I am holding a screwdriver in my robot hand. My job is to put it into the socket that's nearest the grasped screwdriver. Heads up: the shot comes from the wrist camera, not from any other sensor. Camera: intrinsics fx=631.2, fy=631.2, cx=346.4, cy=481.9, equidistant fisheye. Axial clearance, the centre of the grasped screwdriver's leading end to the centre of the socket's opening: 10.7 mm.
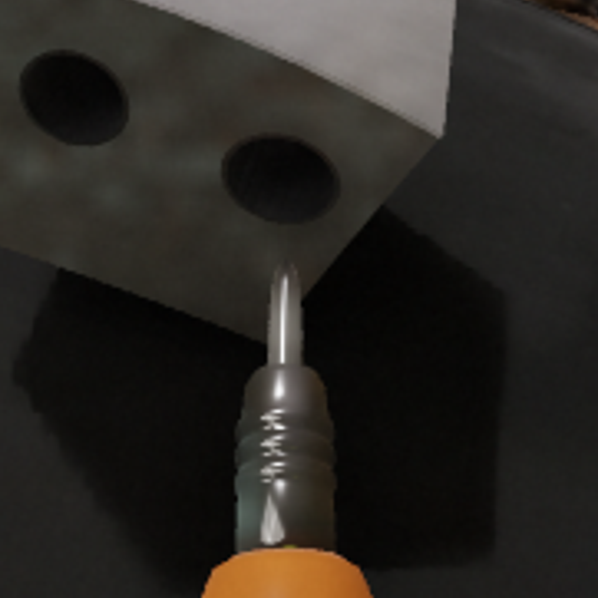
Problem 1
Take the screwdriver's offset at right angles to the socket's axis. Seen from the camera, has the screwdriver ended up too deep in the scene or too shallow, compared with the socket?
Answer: Too deep
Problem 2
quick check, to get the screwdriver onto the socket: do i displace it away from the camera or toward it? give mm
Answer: toward the camera, 1.9 mm
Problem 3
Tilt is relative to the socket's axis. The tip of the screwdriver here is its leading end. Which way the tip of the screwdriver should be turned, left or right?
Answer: It should be turned to the right.
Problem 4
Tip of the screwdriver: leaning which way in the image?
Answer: Left
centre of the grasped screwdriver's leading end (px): (286, 260)
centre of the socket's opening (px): (279, 181)
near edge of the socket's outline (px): (292, 140)
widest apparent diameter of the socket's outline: 111 px
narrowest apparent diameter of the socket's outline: 80 px
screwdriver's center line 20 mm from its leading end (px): (285, 414)
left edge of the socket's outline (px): (226, 166)
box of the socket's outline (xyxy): [225, 138, 335, 220]
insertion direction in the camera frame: [0.16, -0.91, 0.38]
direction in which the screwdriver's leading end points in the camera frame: [-0.04, -0.94, 0.34]
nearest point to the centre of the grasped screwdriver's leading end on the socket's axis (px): (259, 241)
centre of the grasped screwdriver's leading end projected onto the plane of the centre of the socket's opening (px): (304, 199)
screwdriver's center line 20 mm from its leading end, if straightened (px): (245, 409)
